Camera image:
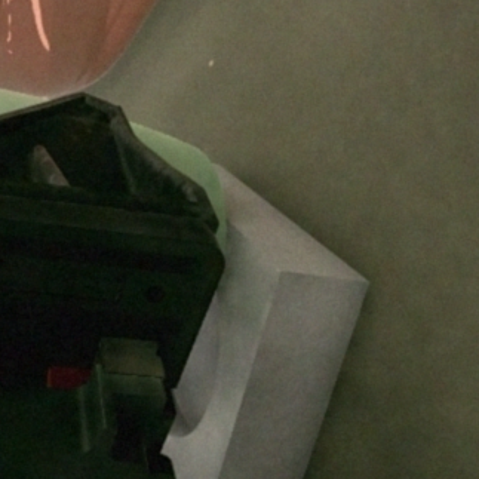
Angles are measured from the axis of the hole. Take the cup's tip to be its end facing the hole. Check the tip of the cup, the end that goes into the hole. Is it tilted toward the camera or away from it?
Away from it
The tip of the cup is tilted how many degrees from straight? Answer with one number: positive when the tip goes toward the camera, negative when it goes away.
-4°
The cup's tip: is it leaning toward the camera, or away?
away
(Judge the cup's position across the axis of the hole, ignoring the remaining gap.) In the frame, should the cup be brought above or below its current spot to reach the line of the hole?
Below
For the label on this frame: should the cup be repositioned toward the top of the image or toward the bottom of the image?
Bottom
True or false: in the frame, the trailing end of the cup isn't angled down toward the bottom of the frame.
False
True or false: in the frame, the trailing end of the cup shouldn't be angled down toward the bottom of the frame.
True
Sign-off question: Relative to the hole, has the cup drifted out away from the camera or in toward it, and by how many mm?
In toward the camera, 8.3 mm
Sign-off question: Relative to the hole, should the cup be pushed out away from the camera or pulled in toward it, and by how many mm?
Out away from the camera, 8.3 mm
